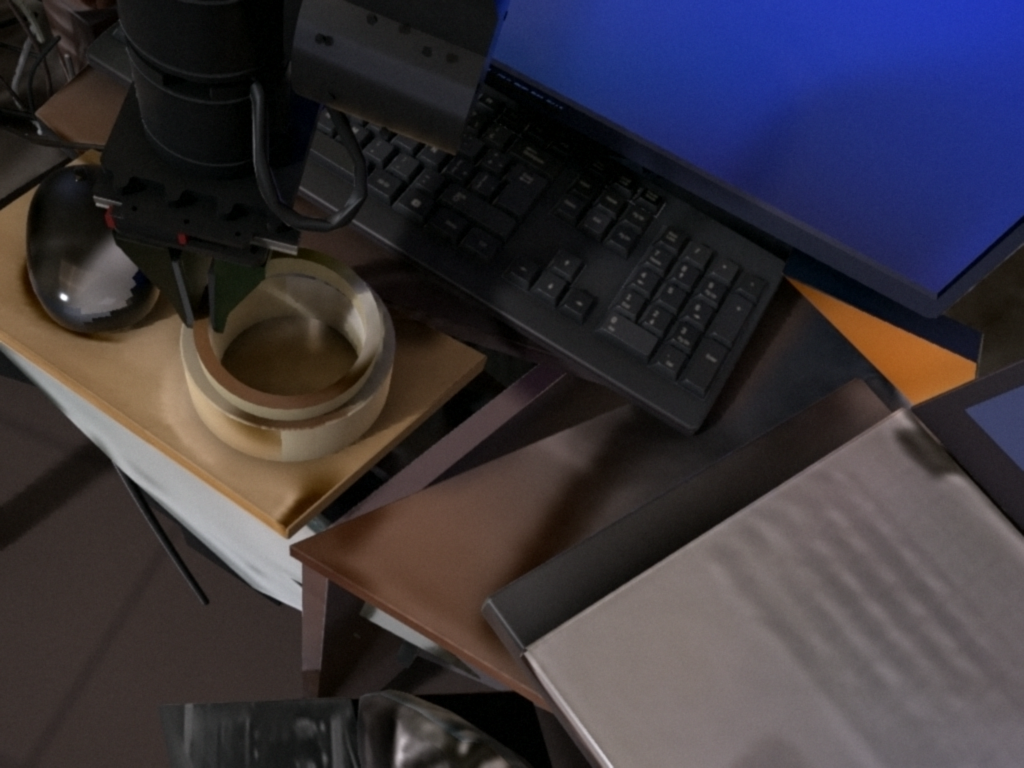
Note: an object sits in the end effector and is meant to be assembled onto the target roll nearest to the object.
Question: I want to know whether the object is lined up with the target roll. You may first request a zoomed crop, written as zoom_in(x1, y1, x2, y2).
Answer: zoom_in(20, 160, 460, 600)
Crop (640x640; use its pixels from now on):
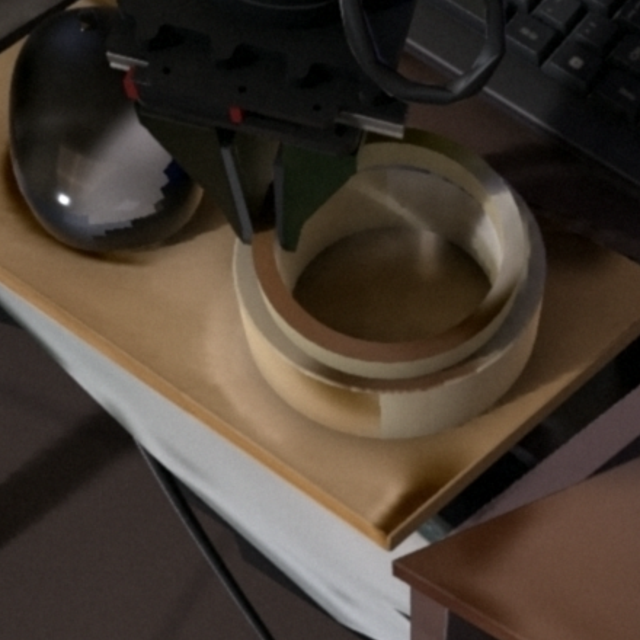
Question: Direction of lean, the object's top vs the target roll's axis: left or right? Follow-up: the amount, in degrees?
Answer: 1° left
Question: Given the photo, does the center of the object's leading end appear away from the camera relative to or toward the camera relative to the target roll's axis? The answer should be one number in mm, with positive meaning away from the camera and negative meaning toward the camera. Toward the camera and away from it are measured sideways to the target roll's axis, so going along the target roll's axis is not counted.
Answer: -5.6
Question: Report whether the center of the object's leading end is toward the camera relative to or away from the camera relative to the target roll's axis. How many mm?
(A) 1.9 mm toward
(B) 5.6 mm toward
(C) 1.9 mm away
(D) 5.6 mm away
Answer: B
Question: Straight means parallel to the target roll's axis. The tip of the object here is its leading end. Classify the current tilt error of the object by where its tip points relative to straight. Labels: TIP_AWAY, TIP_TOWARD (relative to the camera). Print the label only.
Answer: TIP_AWAY
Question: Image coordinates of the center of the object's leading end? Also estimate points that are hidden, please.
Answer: [392, 258]
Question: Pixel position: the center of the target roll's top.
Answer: [394, 257]
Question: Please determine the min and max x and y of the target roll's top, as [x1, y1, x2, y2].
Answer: [232, 135, 546, 392]
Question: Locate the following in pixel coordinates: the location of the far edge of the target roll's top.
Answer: [390, 135]
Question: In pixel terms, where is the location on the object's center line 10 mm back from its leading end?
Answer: [391, 246]
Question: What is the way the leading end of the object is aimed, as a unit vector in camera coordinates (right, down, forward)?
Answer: [-0.21, 0.38, 0.90]
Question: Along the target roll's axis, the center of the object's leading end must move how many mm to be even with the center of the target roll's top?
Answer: 7.9 mm
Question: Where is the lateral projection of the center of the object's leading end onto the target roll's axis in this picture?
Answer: [393, 245]
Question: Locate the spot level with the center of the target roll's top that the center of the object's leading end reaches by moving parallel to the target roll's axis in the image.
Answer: [392, 270]
